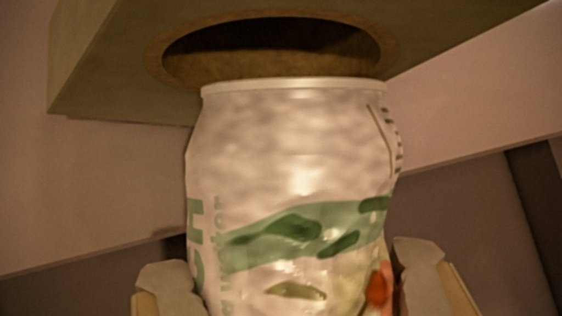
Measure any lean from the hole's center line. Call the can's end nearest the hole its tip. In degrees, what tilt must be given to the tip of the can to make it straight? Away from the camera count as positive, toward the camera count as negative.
+13°
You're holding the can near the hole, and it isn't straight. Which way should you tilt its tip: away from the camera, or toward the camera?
away
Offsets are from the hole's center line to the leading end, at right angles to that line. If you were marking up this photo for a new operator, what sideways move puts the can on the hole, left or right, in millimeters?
Left, 5.7 mm
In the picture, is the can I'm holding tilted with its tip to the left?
No
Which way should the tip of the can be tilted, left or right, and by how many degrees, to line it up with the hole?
Left, 2 degrees
